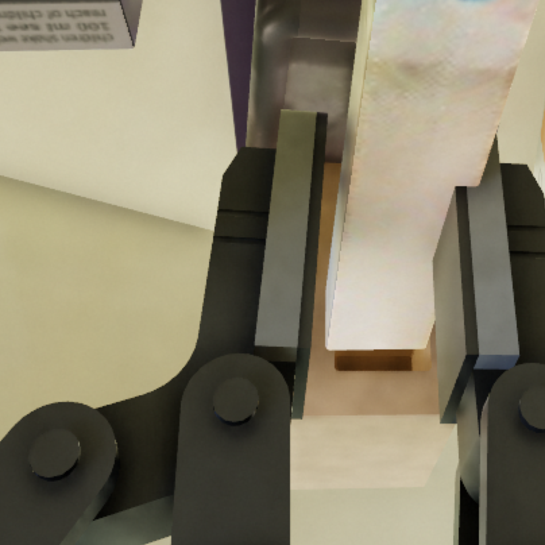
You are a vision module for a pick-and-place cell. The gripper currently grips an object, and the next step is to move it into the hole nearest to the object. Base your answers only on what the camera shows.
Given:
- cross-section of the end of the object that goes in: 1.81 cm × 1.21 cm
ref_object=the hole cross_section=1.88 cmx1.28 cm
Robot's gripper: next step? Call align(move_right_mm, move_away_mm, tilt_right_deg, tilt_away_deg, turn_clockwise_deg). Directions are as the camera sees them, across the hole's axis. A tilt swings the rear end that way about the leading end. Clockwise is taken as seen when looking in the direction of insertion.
align(2.4, 4.0, 1, 0, 1)
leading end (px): [375, 319]
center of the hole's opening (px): [382, 338]
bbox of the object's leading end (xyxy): [325, 288, 426, 351]
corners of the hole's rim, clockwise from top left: [335, 307], [428, 308], [431, 370], [334, 371]
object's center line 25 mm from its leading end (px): [390, 254]
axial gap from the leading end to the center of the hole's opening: 16.5 mm
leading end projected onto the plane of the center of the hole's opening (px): [365, 354]
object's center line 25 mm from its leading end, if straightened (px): [392, 255]
